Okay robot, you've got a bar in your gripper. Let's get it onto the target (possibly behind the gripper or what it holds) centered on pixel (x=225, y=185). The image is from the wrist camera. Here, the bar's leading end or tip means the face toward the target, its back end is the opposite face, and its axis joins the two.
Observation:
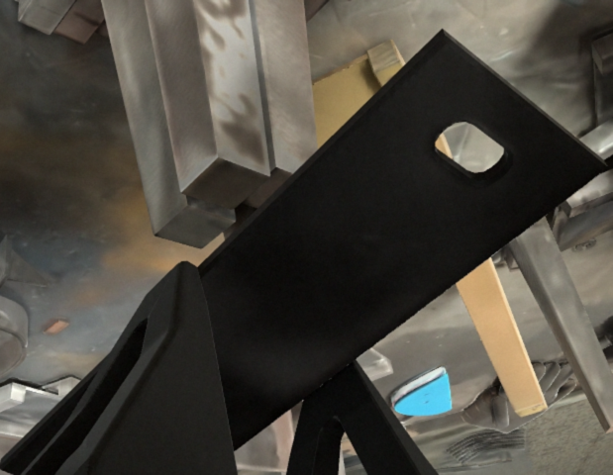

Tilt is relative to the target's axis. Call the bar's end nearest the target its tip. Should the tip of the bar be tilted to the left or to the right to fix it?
The tip should be tilted to the left.
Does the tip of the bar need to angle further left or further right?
Further left
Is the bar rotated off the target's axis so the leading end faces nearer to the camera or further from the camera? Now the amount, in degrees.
20° further
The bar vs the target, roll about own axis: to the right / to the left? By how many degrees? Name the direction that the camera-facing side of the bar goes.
1° right
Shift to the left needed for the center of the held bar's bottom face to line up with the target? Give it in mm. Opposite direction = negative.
0
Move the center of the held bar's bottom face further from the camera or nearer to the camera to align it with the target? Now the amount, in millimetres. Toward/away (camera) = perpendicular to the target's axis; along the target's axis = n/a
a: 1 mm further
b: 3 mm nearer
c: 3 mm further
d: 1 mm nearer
b
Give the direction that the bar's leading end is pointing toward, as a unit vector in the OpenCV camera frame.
[-0.02, -0.63, 0.78]
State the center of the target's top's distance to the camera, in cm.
17.7 cm
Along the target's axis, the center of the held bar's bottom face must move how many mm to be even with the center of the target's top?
39 mm
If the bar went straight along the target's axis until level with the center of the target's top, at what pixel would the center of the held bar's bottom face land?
(227, 192)
